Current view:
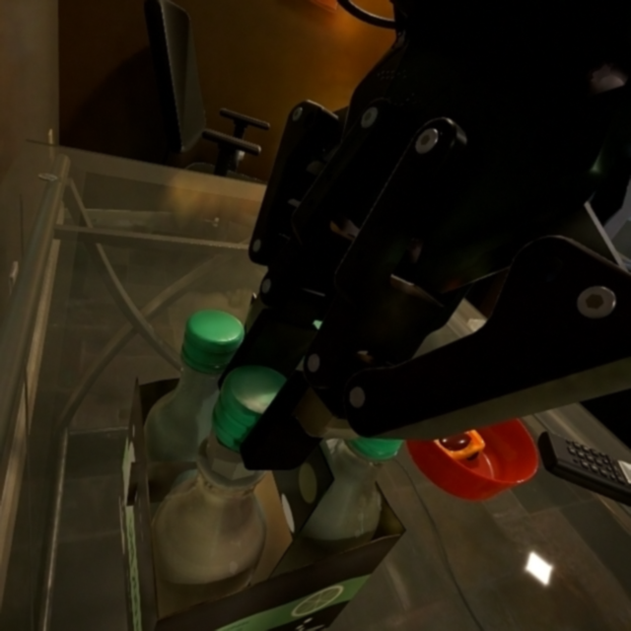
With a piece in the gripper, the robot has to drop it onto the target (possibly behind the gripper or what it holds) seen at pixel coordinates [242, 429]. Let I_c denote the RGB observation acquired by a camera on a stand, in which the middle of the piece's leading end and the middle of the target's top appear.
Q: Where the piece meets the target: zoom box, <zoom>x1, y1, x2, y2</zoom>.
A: <zoom>190, 370, 300, 480</zoom>
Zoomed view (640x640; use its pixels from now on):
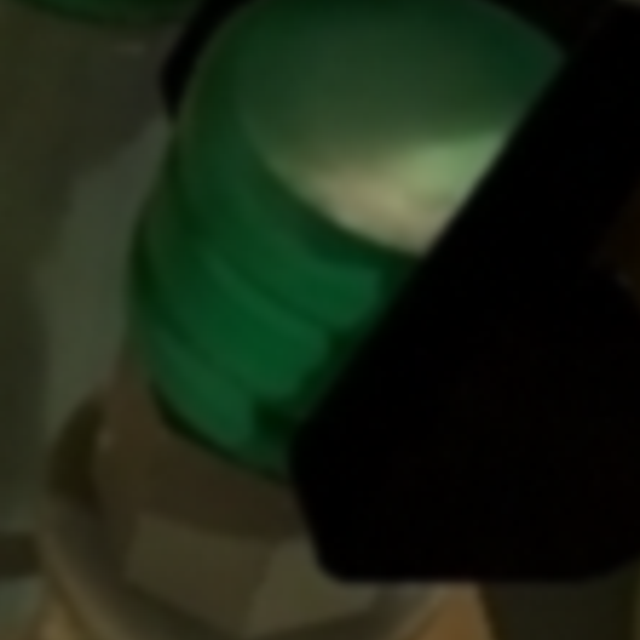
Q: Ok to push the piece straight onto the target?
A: Not yet. Swing the piece's rear end 3 degrees left and 2 degrees towards the camera, pivoting on its bottom. Shift the piece 1 mm left and 1 mm towards the camera. Then slide it straight on.
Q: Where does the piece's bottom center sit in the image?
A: (335, 317)
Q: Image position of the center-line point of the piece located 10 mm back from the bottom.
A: (385, 199)
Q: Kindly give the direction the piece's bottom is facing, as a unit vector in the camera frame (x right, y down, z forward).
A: [-0.36, 0.80, 0.48]
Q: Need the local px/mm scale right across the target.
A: 17.1
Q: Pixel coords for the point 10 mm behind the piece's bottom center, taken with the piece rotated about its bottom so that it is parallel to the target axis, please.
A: (374, 200)
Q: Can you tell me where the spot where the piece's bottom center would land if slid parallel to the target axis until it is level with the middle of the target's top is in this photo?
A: (329, 335)
